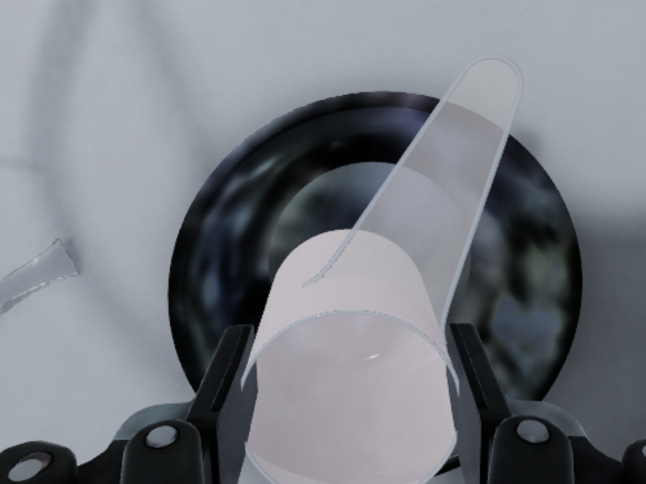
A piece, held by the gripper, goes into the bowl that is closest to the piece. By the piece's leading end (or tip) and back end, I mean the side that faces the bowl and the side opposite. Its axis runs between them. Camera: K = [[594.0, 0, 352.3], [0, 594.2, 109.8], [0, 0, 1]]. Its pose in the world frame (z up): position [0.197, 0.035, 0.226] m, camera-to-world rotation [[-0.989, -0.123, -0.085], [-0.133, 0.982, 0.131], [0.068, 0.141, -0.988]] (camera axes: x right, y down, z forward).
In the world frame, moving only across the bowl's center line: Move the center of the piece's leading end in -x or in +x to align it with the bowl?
-x

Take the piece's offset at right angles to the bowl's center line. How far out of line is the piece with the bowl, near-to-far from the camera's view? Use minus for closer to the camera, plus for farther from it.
-9.3 mm

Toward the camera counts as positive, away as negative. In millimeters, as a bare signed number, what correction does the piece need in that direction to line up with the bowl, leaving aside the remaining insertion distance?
-9.3

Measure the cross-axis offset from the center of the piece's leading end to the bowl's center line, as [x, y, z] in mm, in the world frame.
[-12.0, 5.9, 0.0]

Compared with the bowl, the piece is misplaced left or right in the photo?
Left

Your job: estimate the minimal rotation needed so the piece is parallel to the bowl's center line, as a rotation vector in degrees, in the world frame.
[4, -2, 0]

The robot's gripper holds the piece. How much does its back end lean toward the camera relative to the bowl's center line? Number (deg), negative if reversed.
-3

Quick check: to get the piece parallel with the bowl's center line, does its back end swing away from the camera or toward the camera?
toward

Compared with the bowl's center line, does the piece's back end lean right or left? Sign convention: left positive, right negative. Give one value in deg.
4

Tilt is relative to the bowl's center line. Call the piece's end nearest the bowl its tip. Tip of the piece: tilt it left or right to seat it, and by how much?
Left by 4°
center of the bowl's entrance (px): (380, 298)
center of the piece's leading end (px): (348, 296)
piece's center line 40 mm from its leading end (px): (349, 388)
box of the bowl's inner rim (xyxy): [185, 107, 567, 471]
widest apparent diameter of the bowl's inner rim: 384 px
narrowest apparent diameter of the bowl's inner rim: 360 px
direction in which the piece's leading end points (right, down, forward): [-0.01, -0.21, 0.98]
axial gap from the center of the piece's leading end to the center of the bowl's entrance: 14.0 mm
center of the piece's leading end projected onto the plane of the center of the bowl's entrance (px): (345, 276)
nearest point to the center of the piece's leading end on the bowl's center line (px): (386, 319)
